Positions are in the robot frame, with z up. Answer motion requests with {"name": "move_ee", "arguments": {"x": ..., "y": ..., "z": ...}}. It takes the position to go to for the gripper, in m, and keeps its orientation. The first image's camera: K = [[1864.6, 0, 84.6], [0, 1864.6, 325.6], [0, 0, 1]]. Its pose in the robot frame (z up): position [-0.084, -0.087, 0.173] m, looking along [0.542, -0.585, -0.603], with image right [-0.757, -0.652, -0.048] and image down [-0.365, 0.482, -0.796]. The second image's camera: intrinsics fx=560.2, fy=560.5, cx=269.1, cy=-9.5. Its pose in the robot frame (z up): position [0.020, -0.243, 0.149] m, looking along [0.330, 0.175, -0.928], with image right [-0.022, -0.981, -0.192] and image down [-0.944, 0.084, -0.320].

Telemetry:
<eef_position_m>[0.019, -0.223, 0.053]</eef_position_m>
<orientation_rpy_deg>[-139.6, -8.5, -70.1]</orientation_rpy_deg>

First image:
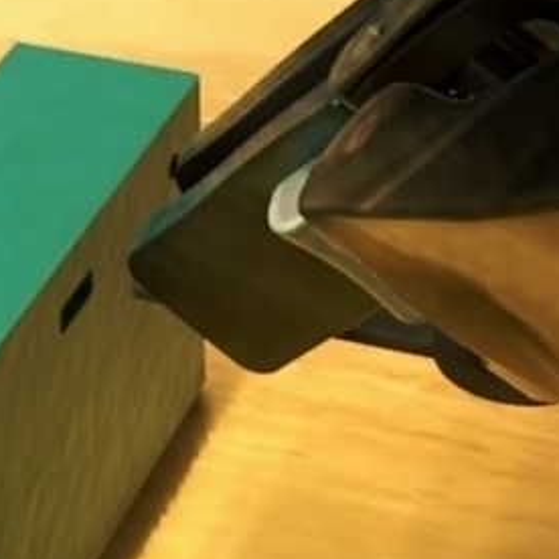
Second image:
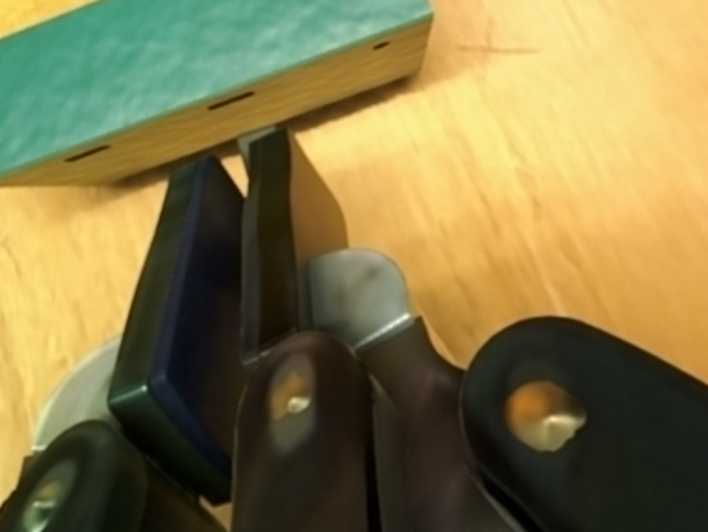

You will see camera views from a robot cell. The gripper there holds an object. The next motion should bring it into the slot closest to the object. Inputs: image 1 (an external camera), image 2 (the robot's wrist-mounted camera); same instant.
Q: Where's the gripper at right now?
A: [0.019, -0.223, 0.053]
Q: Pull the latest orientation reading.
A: [-139.6, -8.5, -70.1]
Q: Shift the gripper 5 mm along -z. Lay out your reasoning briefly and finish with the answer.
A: Now at [0.019, -0.223, 0.053]
Move by [0.000, 0.000, -0.005]
x: 0.019 + 0.000 = 0.019
y: -0.223 + 0.000 = -0.223
z: 0.053 - 0.005 = 0.048
So: {"name": "move_ee", "arguments": {"x": 0.019, "y": -0.223, "z": 0.048}}
